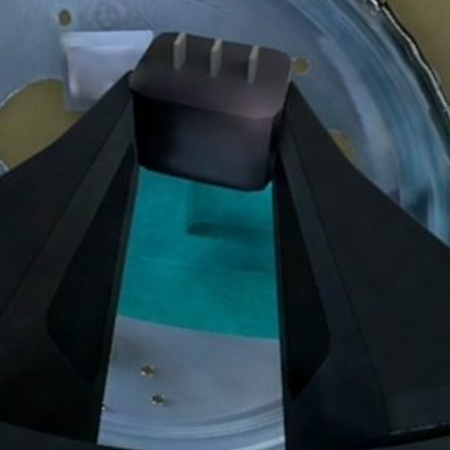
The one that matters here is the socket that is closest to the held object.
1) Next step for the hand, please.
Swing the held object's rear end 13° away from the camera, pivoting on its leading end. Twist it 4° counterclockwise, as seen from its rear end. Shift the held object 7.4 mm right and 10.6 mm away from the camera. Then push it straight in.
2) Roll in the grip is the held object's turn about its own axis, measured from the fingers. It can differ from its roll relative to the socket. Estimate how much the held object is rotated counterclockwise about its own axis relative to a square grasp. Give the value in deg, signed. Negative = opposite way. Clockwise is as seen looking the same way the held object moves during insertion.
-11
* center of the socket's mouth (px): (239, 210)
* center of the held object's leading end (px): (209, 146)
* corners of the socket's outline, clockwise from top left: (189, 177), (301, 189), (299, 246), (170, 231)
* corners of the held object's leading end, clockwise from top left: (161, 101), (283, 125), (268, 196), (128, 165)
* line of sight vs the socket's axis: 49°
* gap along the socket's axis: 27.5 mm
